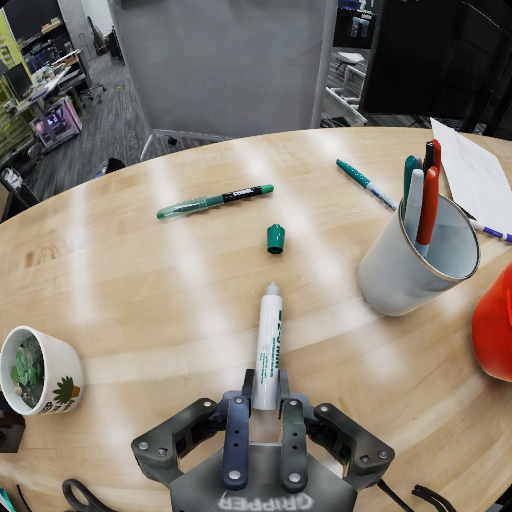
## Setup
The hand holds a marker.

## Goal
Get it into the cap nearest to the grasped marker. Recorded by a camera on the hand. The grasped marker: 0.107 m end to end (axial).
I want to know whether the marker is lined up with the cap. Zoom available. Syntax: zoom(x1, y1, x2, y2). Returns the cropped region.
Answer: zoom(210, 210, 340, 340)
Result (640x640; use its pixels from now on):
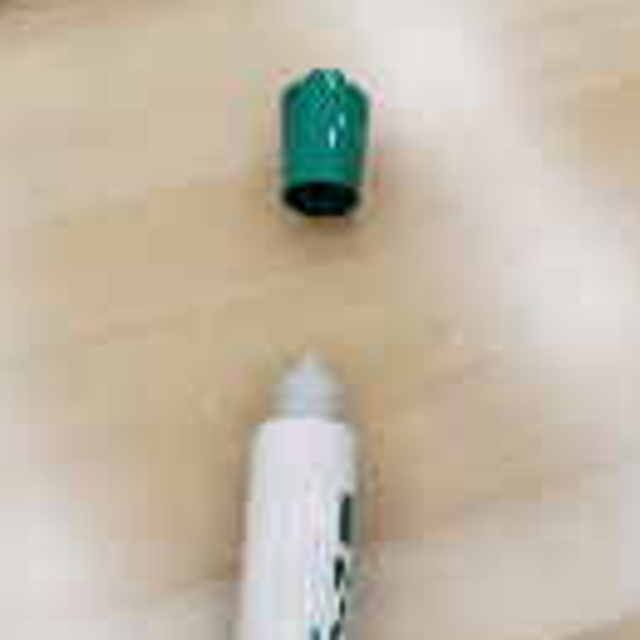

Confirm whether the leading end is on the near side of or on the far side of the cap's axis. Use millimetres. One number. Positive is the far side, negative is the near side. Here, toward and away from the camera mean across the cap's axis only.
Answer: -1.0

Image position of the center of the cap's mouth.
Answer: (320, 199)

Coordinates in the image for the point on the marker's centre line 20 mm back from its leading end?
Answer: (304, 459)

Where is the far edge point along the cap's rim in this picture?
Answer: (319, 216)

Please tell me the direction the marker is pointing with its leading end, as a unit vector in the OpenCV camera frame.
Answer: [0.08, -0.88, 0.47]

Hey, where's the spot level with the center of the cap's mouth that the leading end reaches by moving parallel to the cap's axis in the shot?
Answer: (319, 196)

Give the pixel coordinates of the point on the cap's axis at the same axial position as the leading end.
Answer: (312, 352)
